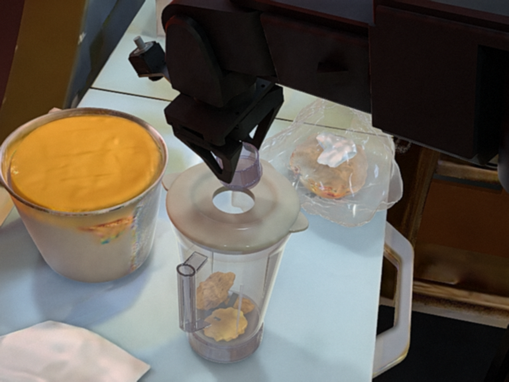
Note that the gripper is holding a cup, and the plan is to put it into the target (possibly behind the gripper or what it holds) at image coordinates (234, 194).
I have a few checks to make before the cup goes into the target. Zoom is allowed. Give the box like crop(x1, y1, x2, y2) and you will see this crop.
crop(170, 100, 340, 270)
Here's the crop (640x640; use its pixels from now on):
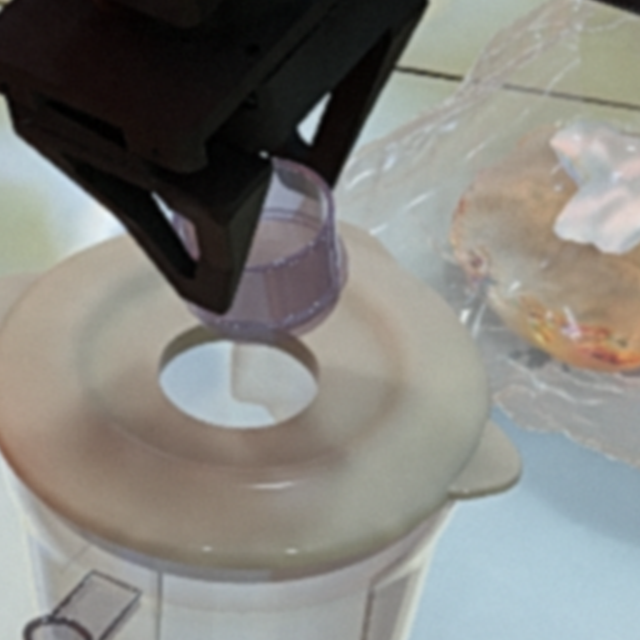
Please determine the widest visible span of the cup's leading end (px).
150 px
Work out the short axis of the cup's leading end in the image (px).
105 px
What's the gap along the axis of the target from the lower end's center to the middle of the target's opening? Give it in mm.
21.8 mm
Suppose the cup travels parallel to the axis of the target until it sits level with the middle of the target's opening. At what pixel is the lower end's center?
[261, 353]
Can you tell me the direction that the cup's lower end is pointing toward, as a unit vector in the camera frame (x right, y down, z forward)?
[0.11, 0.69, 0.71]
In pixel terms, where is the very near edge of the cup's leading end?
[263, 346]
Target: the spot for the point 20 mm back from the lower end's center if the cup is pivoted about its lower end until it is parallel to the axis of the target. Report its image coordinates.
[270, 233]
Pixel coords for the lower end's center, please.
[266, 292]
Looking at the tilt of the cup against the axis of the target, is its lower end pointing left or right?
right
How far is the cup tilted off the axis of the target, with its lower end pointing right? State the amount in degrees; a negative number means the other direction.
9.9
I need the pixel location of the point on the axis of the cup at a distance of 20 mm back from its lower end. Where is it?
[257, 238]
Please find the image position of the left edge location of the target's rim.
[73, 343]
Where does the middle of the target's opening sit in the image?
[240, 355]
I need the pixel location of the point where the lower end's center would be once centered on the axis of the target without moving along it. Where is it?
[244, 293]
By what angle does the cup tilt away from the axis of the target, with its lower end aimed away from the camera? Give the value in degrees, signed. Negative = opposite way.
5.4
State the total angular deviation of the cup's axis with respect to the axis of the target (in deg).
11.3 deg
